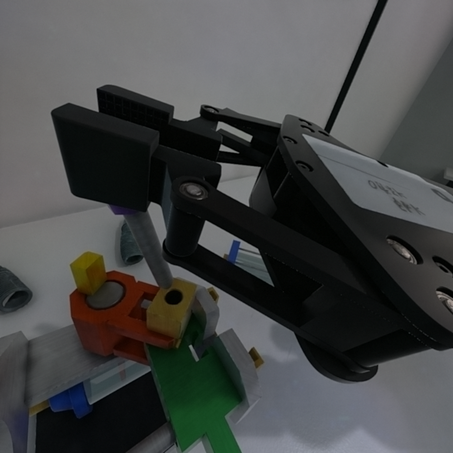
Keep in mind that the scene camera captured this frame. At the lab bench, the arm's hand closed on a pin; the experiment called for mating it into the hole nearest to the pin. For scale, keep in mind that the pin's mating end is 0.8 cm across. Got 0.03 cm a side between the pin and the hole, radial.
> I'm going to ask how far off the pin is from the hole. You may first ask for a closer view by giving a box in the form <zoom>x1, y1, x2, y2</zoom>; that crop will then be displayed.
<zoom>110, 220, 210, 320</zoom>
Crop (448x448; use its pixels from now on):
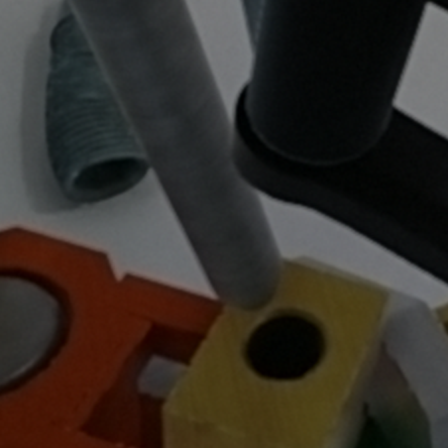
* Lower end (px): x=255, y=291
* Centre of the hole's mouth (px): x=287, y=344
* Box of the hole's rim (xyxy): [248, 313, 325, 377]
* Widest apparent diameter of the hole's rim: 77 px
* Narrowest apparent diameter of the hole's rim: 63 px
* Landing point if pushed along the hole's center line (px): x=253, y=333
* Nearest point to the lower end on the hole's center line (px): x=289, y=303
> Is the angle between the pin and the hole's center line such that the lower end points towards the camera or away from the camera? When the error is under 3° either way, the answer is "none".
Away
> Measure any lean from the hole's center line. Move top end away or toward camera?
away
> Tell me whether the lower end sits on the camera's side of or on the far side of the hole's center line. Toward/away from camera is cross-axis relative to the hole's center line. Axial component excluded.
Far side
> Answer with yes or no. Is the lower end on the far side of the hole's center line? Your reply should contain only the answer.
Yes
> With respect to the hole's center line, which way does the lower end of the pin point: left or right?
Right
